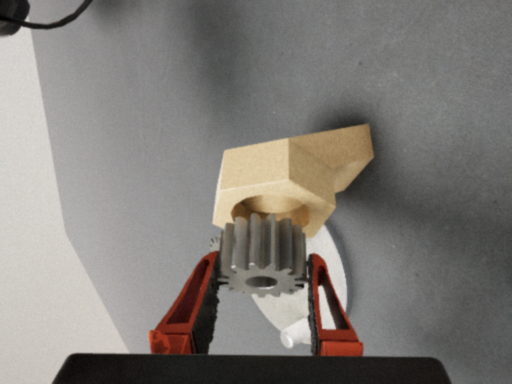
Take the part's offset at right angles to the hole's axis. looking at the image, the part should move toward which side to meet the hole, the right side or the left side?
the right side
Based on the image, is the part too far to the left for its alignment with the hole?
Yes
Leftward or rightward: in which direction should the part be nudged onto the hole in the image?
Rightward
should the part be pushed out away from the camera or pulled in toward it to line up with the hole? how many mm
pushed out away from the camera, 4.4 mm
